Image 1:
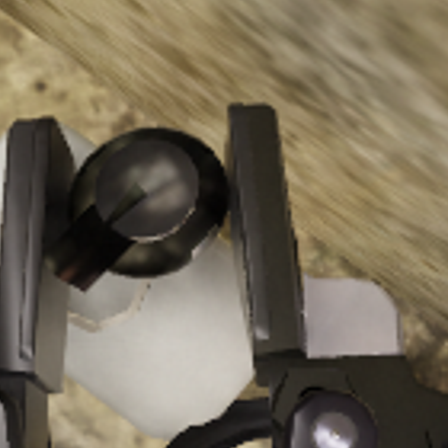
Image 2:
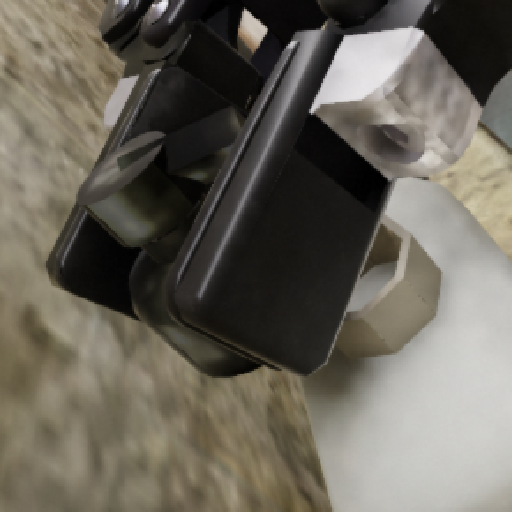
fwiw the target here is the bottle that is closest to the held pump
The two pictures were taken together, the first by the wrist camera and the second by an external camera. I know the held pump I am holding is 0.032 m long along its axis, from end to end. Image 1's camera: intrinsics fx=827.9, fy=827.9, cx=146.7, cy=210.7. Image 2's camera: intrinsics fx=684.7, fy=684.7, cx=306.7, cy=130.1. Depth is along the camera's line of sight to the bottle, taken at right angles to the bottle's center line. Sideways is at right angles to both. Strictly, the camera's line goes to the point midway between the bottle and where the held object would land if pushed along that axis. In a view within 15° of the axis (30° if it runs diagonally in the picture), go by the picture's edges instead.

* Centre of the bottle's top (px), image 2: x=352, y=267
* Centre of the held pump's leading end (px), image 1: x=150, y=208
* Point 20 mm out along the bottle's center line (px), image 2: x=270, y=176
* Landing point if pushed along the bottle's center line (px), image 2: x=271, y=320
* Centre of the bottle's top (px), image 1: x=93, y=274
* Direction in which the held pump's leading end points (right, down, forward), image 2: [0.56, 0.71, 0.43]
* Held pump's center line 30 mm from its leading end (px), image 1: x=145, y=187
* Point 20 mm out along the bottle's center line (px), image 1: x=82, y=269
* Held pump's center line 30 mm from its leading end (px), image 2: x=120, y=169
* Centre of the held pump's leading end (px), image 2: x=259, y=309
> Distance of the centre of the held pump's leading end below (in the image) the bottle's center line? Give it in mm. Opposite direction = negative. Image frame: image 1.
-11
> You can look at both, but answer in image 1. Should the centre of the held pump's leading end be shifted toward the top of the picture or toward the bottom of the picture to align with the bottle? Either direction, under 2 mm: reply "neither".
Down
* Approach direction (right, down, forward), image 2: [0.57, 0.69, 0.44]
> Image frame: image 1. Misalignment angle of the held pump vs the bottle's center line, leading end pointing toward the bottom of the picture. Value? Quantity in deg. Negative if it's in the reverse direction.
-1
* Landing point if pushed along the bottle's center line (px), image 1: x=150, y=210
